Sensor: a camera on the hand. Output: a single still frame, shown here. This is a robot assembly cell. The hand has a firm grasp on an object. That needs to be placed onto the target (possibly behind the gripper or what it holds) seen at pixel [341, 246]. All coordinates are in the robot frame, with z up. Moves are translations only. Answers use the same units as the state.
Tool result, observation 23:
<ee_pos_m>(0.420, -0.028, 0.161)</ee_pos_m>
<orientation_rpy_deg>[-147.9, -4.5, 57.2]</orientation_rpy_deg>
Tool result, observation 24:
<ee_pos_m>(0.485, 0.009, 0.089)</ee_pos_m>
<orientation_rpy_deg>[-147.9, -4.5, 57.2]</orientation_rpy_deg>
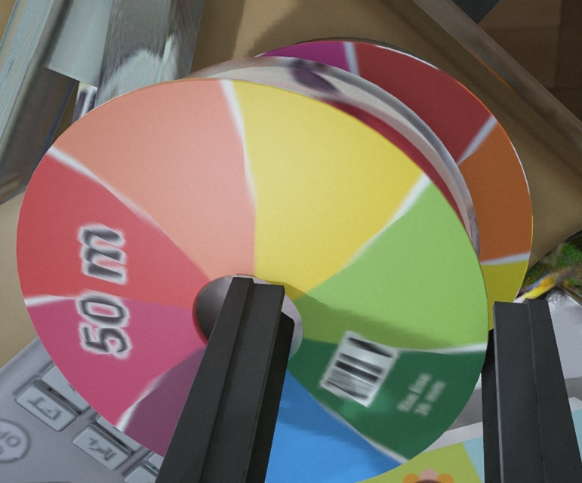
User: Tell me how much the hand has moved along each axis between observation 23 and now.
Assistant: (0.065, 0.037, -0.072)

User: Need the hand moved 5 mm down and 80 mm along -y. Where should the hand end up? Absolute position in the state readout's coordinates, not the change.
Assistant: (0.485, -0.071, 0.084)
